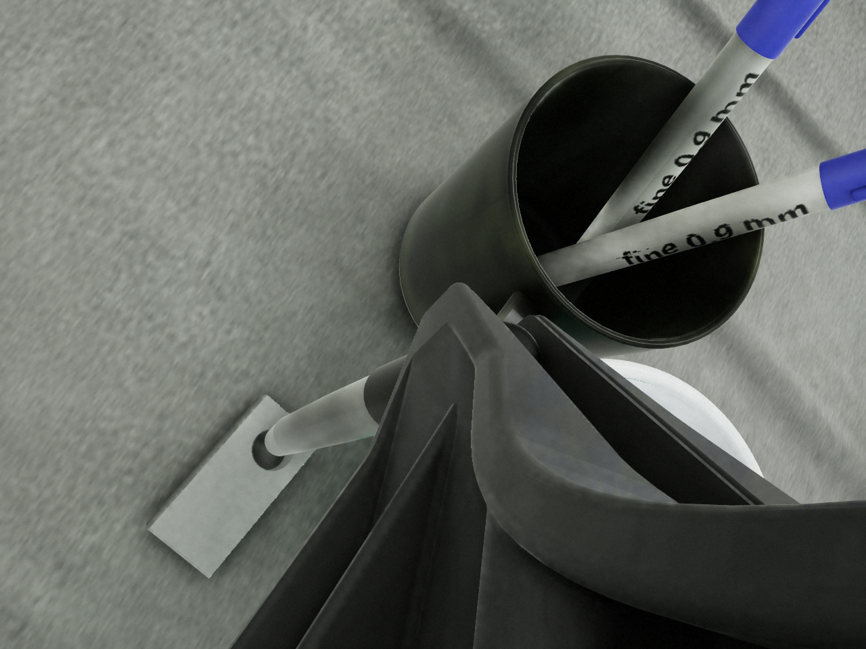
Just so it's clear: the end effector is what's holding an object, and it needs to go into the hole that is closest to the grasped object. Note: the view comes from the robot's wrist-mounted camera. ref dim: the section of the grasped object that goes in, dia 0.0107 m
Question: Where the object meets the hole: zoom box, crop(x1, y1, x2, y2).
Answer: crop(220, 380, 320, 480)
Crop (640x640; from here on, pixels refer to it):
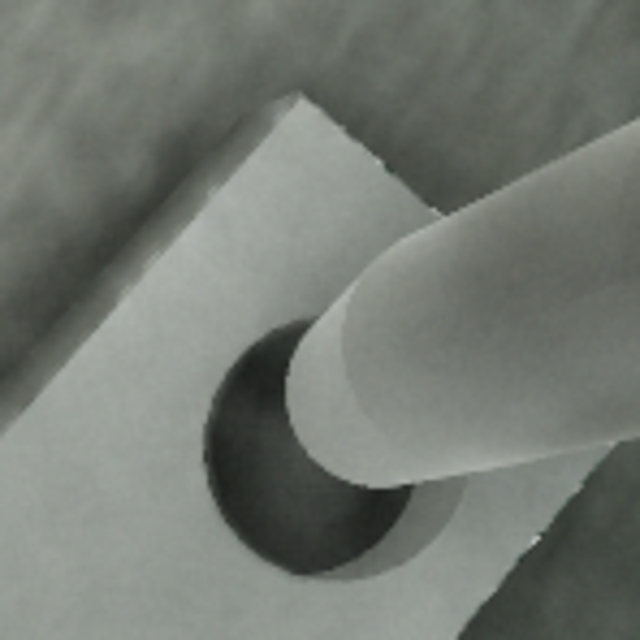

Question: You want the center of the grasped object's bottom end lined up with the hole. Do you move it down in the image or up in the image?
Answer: down

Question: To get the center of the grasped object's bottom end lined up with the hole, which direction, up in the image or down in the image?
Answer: down

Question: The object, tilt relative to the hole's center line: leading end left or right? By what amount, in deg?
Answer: 2 degrees left

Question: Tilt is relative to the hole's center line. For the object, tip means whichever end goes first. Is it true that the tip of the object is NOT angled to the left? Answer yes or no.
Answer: no

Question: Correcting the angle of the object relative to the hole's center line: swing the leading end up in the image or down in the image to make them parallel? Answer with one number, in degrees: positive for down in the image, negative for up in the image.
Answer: -6

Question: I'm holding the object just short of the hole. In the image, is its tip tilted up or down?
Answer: Down
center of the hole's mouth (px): (338, 447)
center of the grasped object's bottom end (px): (371, 397)
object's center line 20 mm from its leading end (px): (467, 346)
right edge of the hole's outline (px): (473, 447)
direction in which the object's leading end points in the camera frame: [-0.40, 0.25, 0.88]
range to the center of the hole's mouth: 26.2 cm

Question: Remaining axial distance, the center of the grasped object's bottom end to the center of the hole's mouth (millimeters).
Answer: Unclear when looking along the axis: roughly 0 to 6 mm. A look from the side would settle it.
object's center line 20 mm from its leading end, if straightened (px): (447, 391)
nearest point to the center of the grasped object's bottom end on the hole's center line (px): (347, 447)
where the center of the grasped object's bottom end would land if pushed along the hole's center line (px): (362, 397)
